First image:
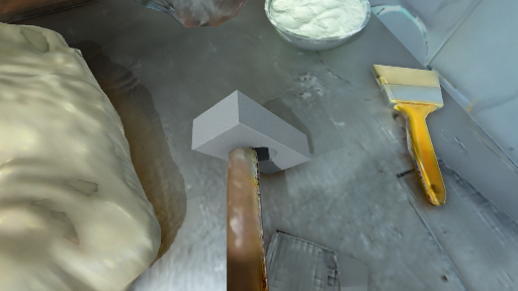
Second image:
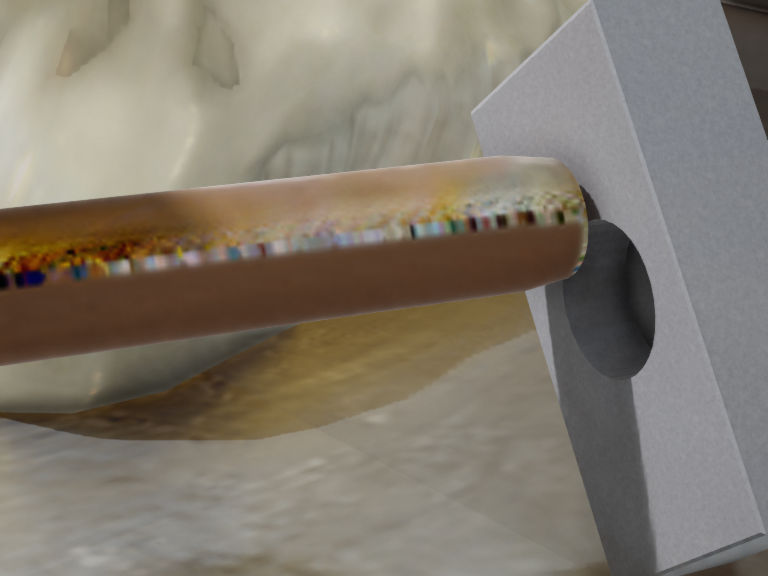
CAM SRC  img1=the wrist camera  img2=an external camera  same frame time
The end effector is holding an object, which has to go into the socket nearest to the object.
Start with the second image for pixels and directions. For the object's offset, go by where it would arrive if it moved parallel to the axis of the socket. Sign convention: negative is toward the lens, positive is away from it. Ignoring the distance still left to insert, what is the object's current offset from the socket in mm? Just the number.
9
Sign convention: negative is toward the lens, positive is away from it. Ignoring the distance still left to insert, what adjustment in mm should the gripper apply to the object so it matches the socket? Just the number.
-9
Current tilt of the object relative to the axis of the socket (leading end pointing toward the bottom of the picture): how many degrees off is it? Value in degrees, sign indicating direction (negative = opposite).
+1
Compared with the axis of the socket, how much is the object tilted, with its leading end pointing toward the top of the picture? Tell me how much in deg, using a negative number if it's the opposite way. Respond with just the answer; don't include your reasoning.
-1
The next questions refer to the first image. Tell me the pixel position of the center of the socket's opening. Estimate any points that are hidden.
(259, 154)
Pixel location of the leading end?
(242, 152)
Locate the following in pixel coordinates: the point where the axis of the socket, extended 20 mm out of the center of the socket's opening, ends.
(261, 175)
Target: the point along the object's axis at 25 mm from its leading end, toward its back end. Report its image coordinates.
(243, 179)
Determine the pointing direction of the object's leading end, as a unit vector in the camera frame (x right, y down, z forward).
[-0.08, -0.88, 0.46]
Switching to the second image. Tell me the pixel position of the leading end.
(562, 219)
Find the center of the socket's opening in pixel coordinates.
(607, 301)
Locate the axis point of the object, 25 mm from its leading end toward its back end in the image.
(452, 233)
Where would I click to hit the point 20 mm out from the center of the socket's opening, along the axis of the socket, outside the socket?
(519, 317)
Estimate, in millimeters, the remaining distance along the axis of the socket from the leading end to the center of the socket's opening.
2 mm
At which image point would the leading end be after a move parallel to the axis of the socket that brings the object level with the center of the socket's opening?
(568, 218)
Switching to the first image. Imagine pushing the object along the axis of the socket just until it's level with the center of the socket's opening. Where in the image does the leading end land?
(242, 150)
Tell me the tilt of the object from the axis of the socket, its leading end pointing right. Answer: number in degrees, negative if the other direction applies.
0
